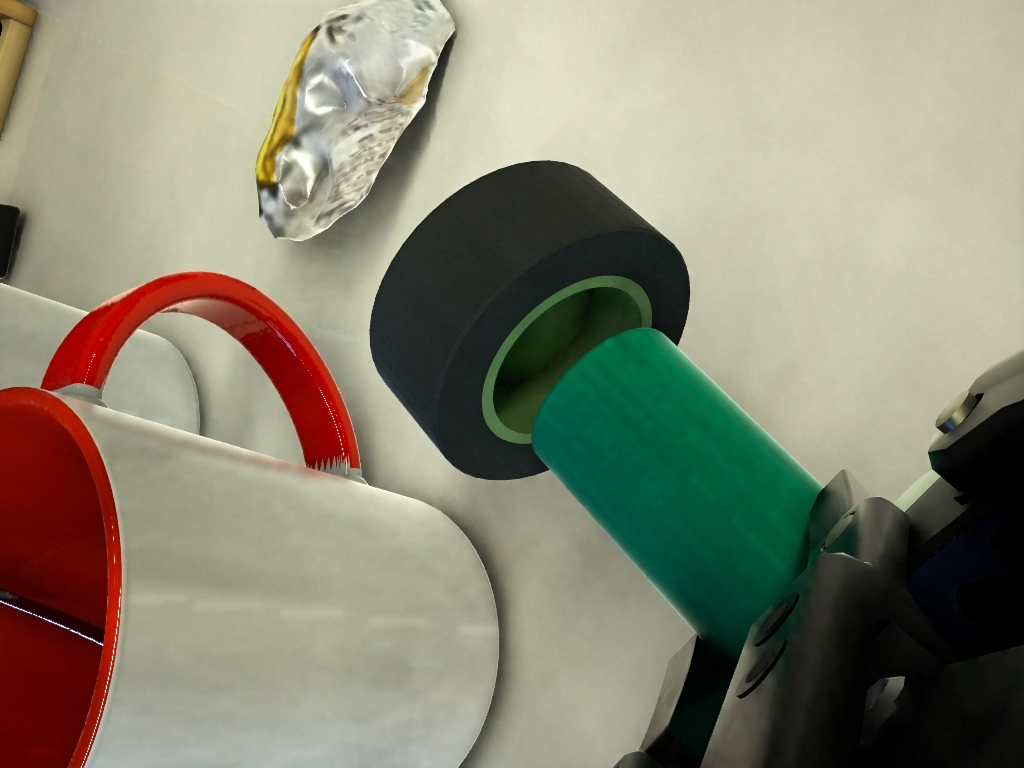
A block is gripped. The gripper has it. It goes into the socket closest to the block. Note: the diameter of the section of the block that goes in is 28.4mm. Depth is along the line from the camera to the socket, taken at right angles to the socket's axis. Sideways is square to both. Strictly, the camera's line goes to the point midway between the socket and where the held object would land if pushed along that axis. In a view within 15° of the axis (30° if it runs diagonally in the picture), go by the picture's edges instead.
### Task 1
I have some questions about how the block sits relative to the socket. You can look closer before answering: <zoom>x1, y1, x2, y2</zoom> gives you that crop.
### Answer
<zoom>280, 140, 810, 670</zoom>
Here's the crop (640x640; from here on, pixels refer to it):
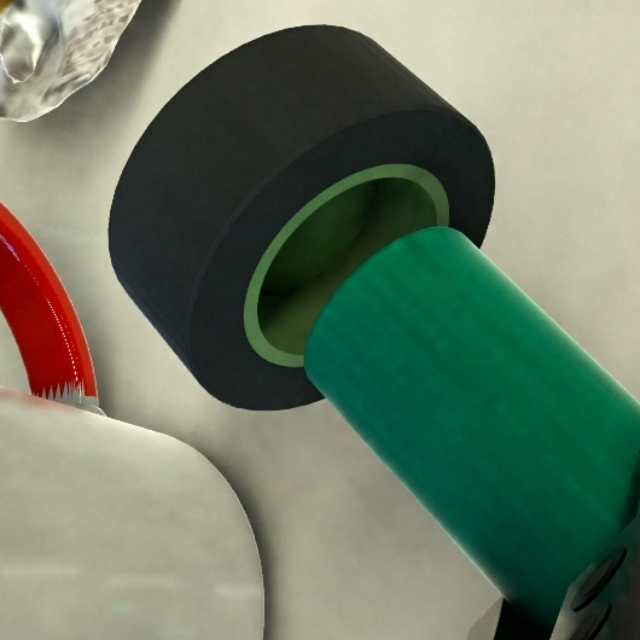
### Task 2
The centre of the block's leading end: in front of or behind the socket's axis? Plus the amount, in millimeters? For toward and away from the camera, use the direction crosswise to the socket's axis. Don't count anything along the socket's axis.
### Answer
6 mm behind
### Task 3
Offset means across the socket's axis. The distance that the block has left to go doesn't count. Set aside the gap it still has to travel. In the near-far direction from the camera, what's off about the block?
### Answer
It's too far from the camera.
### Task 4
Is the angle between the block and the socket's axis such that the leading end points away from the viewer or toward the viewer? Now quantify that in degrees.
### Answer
7 degrees toward
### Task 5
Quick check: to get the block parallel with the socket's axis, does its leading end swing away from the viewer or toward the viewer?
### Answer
away
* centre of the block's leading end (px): [384, 305]
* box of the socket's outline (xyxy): [257, 177, 437, 354]
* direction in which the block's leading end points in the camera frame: [-0.59, -0.65, 0.49]
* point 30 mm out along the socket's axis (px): [492, 415]
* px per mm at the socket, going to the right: 7.5
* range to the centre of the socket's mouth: 18.8 cm
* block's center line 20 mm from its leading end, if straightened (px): [477, 400]
